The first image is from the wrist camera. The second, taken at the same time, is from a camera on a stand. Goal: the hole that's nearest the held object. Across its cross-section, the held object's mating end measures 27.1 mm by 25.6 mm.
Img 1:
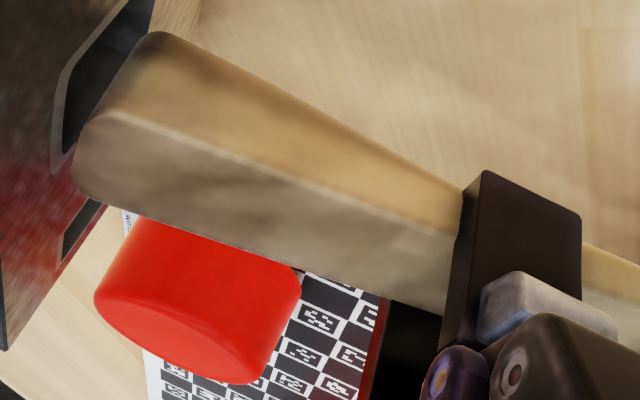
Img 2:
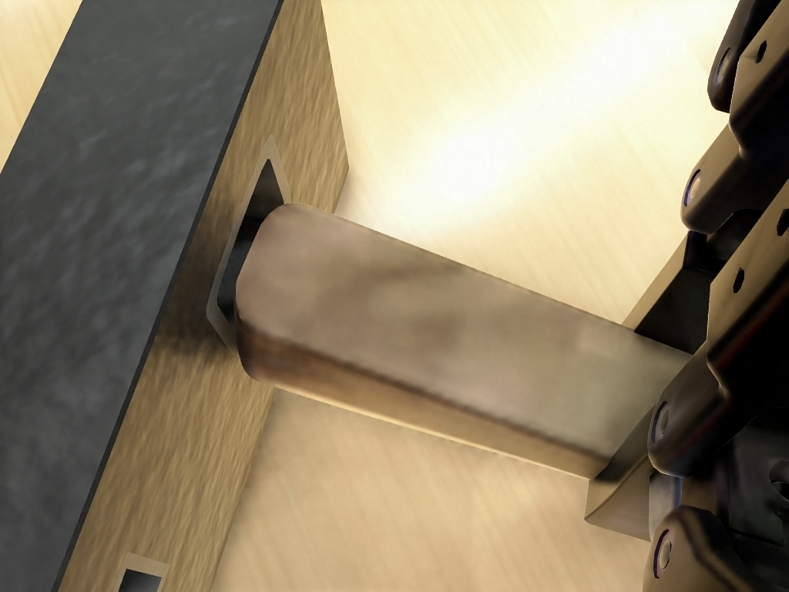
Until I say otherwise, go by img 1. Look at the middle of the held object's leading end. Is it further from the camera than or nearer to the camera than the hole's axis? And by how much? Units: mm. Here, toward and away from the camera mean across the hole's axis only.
further, 5 mm
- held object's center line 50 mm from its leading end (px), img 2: (531, 371)
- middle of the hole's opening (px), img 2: (256, 257)
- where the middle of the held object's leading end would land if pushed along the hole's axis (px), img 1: (99, 95)
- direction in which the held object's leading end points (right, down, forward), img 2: [-0.96, -0.27, 0.07]
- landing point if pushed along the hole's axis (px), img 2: (241, 288)
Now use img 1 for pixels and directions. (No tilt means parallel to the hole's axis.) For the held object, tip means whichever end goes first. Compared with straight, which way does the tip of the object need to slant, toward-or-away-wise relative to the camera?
Away from the camera
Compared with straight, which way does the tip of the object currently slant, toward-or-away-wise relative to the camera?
Toward the camera
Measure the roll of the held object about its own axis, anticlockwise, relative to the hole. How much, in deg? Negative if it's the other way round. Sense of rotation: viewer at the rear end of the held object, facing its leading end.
-10
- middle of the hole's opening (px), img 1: (110, 63)
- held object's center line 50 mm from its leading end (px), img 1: (354, 226)
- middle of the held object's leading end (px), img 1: (104, 98)
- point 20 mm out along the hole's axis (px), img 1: (214, 123)
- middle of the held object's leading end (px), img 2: (247, 289)
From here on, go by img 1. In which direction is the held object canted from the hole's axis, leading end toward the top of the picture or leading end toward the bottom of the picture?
down
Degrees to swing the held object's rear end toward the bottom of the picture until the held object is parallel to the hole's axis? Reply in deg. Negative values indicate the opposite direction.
3
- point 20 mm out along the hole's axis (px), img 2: (366, 284)
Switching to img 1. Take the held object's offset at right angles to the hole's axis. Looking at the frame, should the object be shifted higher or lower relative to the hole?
Higher
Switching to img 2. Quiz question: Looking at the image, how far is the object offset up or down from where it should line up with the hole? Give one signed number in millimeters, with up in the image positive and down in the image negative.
-6 mm
